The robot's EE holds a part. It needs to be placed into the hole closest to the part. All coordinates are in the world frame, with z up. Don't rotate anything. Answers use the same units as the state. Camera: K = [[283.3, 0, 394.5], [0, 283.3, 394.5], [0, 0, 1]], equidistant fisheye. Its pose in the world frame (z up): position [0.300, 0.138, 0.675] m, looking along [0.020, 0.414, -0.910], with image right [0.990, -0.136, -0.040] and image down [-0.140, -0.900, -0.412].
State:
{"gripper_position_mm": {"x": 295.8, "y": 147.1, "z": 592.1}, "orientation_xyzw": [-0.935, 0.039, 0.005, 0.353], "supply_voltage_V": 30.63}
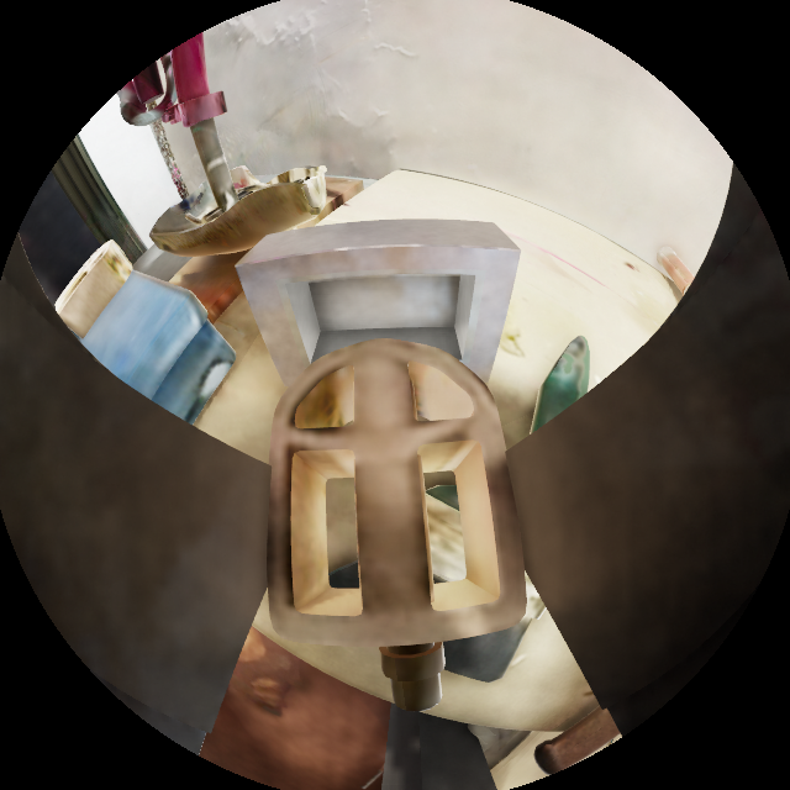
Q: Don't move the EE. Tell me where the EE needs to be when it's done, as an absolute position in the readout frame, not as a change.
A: {"x": 295.8, "y": 147.1, "z": 592.1}
